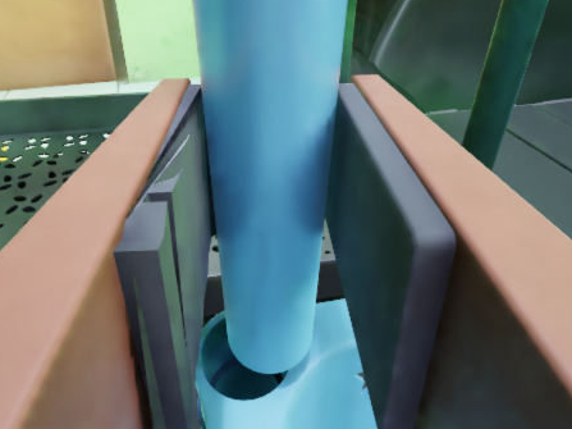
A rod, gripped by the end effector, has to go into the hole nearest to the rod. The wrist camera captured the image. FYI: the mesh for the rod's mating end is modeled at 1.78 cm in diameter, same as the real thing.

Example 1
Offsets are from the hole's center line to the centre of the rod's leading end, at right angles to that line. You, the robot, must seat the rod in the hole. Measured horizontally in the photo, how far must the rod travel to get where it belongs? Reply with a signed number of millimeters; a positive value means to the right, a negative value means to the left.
-5 mm
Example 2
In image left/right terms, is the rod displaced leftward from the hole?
No
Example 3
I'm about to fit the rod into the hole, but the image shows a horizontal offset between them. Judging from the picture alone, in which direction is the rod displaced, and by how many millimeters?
Right, 5 mm.
